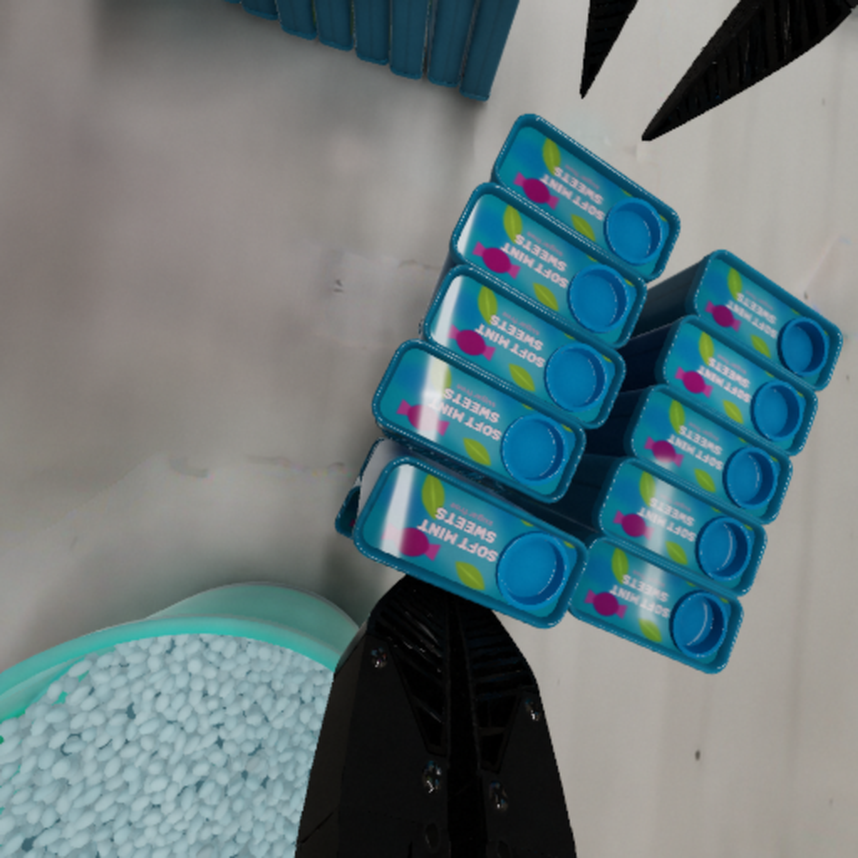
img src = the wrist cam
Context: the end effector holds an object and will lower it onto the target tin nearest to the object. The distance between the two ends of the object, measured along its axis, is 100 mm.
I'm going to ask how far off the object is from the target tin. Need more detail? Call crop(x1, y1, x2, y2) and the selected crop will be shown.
crop(340, 350, 600, 610)
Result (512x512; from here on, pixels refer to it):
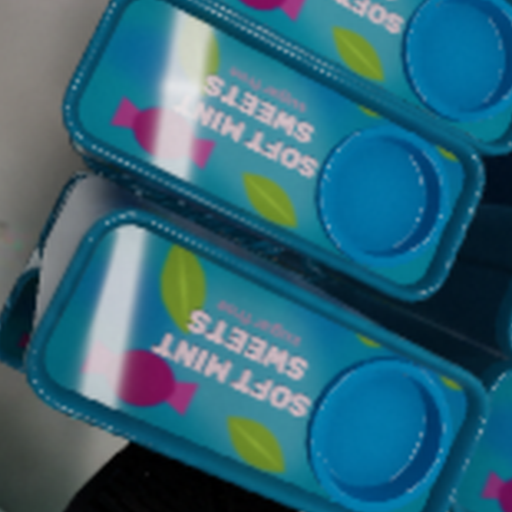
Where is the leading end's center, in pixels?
(170, 266)
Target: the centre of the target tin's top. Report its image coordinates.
(159, 261)
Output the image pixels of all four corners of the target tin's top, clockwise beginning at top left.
(73, 164), (283, 264), (242, 355), (27, 258)
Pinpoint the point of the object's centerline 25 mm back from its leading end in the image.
(186, 284)
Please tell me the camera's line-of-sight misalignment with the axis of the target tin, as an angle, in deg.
12
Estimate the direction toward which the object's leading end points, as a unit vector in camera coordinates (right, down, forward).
[-0.19, -0.03, 0.98]
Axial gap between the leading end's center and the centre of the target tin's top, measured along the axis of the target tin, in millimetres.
Hard to tell when looking along the axis: roughly 0 to 13 mm. A side view would help.
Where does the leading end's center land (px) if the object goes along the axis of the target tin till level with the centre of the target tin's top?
(166, 261)
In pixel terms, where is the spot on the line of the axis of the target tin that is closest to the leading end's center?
(163, 266)
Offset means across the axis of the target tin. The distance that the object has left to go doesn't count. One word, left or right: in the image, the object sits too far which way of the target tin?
right
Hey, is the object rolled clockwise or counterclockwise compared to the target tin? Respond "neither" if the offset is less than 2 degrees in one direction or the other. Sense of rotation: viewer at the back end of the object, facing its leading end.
neither
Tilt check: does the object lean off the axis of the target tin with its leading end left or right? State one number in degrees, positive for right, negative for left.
-3
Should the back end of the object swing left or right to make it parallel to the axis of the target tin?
left
